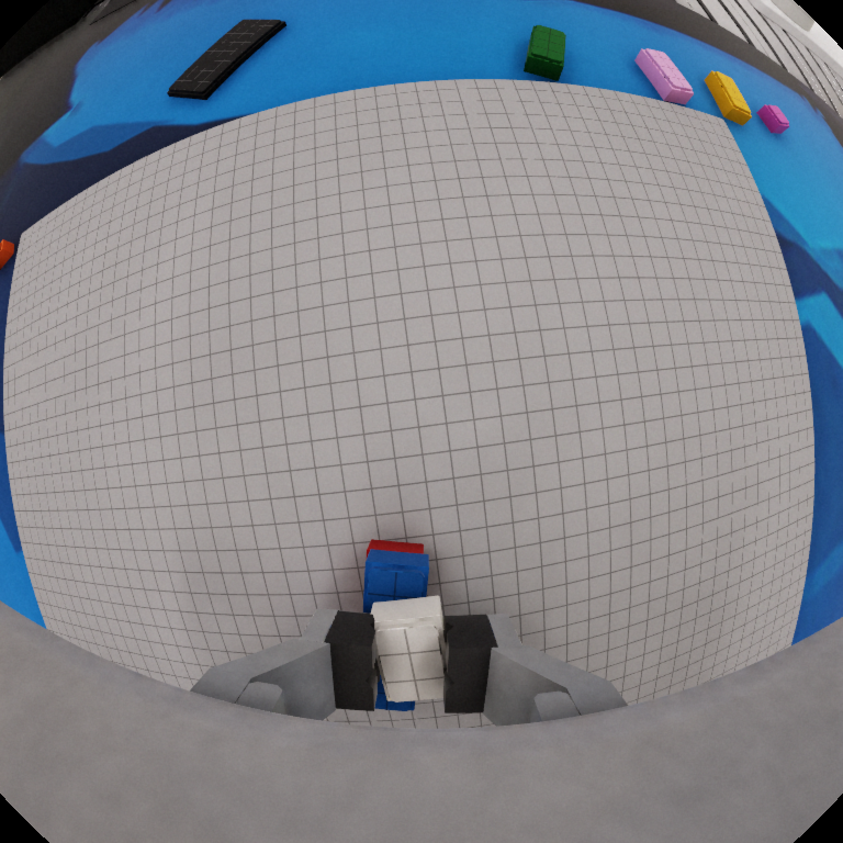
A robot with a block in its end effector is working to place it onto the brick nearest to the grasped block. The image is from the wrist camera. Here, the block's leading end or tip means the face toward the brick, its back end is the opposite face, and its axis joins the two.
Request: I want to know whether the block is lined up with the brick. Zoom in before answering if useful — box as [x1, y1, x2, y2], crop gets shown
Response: [270, 500, 560, 790]
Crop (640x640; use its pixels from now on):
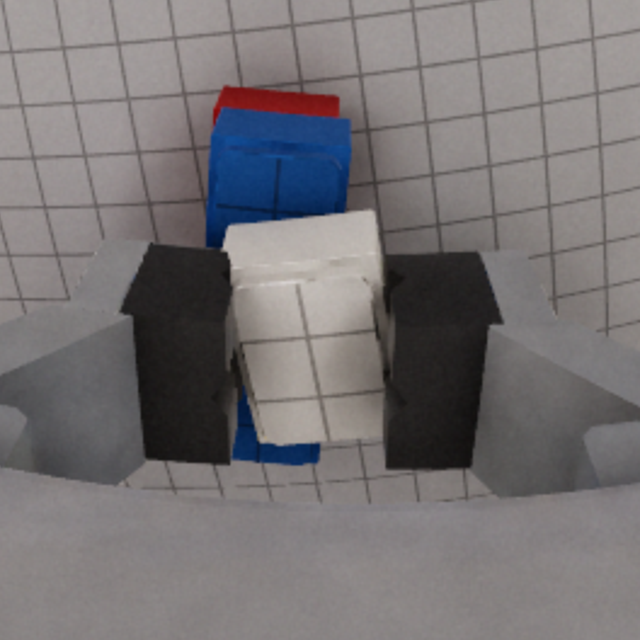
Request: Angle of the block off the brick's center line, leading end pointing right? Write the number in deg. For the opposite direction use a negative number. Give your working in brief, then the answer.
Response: Leading end at [316, 307]
10 mm back along its center line: [314, 359]
If it were straight, that would be at [314, 357]
The difference has a component of 0.6 px right
At about 9.97 px/mm, that's 0.6 / 9.97 = 0.1 mm
Its back end leans asin(0.1 / 10) = 1° that way, so its leading end points left
Final answer: -1
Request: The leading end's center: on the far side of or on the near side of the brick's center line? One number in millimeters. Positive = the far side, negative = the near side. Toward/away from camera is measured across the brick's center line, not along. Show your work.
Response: Leading end at [316, 307], brick at [266, 328]
Gap along the axis ≈ 3.2 mm
Pushed straight on, it lands at [317, 293]
Its miss has a component of 39.6 px to the near side
Scale that way ≈ 6.94 px/mm
Offset = 39.6 / 6.94 = 5.7 mm
Final answer: -5.7
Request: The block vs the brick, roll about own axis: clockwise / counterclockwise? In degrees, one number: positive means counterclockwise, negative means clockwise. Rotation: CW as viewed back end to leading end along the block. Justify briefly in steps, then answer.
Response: Across its leading end, its midline runs from [246, 314] to [387, 299]
Matched to the brick, that would run from [245, 301] to [387, 312]
So it's rolled about 13° counterclockwise
Final answer: 13
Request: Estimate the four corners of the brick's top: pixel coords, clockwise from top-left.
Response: [215, 148], [343, 161], [311, 469], [203, 458]
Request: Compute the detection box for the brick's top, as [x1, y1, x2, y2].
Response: [203, 148, 343, 469]
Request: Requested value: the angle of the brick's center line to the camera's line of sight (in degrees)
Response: 34°
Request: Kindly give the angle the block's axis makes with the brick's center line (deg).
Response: 1°
